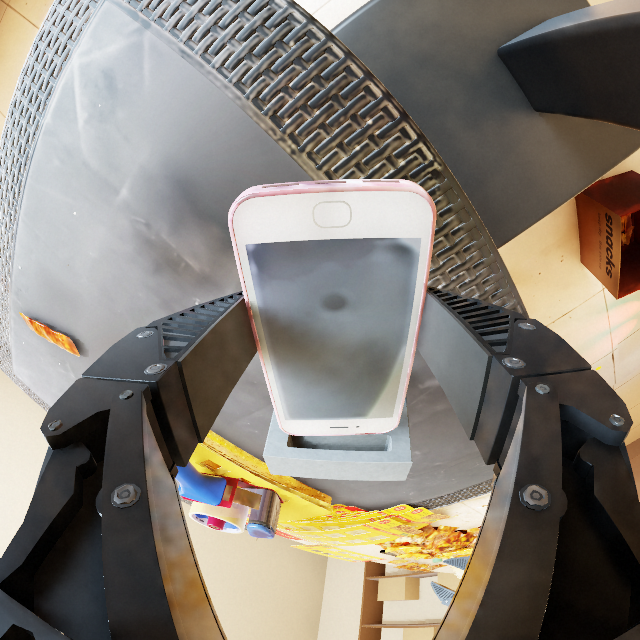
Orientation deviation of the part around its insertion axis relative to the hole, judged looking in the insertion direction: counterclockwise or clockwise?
counterclockwise
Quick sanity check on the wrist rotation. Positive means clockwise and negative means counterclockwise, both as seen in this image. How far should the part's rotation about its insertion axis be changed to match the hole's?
4.5°
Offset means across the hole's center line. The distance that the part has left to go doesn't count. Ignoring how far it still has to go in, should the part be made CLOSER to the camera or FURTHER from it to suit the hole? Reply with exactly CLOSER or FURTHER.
FURTHER
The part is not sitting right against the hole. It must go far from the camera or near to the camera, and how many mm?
Far from the camera, by 6.9 mm.
